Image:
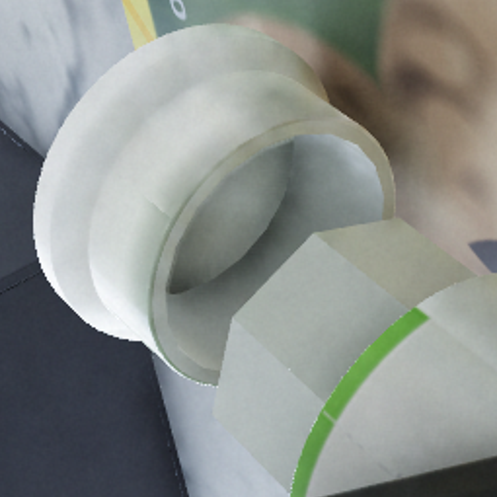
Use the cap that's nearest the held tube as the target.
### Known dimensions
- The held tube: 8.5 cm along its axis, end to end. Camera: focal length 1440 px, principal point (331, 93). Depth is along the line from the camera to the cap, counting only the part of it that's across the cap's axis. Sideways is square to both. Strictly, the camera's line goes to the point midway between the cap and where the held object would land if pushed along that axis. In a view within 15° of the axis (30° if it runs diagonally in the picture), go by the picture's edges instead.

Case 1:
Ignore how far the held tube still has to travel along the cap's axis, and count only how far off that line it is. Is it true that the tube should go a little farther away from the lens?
Yes
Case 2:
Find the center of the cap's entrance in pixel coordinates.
(279, 255)
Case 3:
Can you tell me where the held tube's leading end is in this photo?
(329, 339)
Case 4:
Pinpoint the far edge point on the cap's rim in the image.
(343, 309)
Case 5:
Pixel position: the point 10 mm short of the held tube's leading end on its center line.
(404, 405)
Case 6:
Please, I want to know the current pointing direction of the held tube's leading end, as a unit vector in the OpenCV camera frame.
[-0.60, -0.41, 0.69]
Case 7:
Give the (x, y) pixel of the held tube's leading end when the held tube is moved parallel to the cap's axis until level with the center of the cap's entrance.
(231, 258)
